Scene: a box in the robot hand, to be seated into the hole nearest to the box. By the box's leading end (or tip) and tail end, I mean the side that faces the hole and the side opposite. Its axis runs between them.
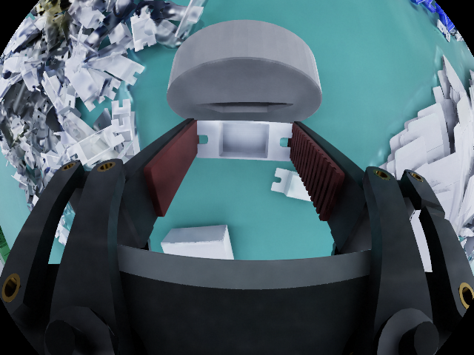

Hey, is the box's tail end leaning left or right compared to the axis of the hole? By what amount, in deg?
1° left
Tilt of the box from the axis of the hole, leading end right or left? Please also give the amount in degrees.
1° right
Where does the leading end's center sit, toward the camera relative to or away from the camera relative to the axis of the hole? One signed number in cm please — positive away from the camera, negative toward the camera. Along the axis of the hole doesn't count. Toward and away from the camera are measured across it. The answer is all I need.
0.18
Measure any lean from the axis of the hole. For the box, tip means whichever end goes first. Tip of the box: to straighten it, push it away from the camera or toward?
Away
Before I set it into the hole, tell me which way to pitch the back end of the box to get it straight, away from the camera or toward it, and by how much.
Toward the camera by 25°
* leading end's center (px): [244, 120]
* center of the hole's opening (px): [244, 107]
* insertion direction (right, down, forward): [0.01, -1.00, 0.06]
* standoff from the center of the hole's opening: 0.85 cm
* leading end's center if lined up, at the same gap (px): [244, 119]
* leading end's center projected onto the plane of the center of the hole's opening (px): [244, 108]
